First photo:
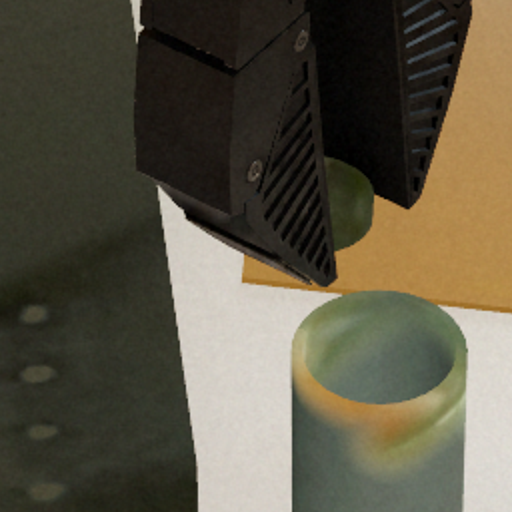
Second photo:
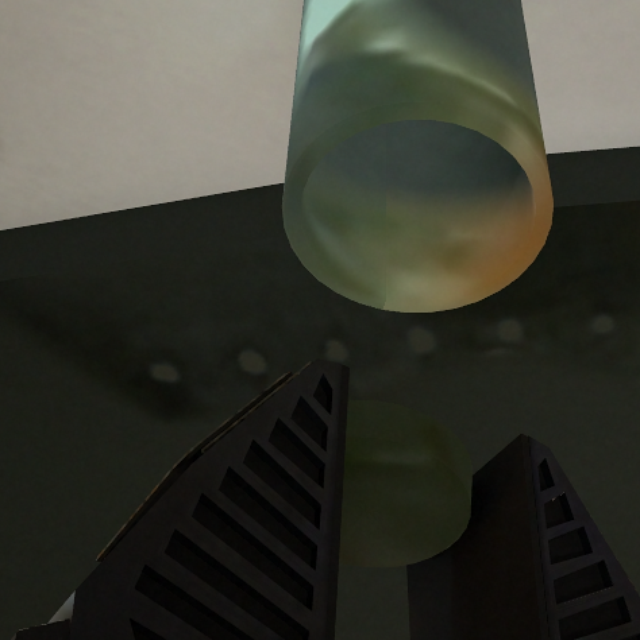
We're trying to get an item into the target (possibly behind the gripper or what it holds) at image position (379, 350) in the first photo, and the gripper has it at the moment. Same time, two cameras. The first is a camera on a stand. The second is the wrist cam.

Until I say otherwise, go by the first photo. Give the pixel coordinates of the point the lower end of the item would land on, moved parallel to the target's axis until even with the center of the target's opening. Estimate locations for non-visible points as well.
(311,325)

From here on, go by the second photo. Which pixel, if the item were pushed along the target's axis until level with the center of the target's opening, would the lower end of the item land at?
(374,296)

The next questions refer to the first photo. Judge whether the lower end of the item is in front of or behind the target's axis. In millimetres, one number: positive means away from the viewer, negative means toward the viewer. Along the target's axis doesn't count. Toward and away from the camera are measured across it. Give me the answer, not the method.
7.5

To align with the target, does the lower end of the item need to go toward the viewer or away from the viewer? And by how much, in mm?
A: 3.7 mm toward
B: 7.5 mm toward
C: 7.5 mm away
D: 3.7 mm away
B

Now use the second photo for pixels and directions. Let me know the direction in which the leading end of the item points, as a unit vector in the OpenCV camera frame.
[0.06, -0.68, 0.73]

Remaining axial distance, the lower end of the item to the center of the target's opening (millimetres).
32.2 mm

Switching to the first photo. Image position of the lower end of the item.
(311,216)

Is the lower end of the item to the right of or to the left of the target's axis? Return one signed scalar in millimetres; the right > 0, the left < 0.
-14.5

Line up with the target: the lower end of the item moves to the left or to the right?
right

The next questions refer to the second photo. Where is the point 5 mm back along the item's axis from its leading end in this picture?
(368,497)

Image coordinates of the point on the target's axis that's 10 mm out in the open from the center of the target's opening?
(419,264)

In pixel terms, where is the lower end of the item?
(372,466)

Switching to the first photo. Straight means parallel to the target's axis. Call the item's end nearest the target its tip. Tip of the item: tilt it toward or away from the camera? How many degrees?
Away, 5°

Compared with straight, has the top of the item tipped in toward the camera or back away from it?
It has tipped 5 degrees back away from the camera.

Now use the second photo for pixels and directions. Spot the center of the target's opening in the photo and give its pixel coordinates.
(418,217)

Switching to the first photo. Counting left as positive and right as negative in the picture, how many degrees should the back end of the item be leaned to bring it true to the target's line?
2°

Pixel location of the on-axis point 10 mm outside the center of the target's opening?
(379,316)

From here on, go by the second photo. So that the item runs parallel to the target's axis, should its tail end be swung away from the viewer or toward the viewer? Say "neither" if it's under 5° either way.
neither
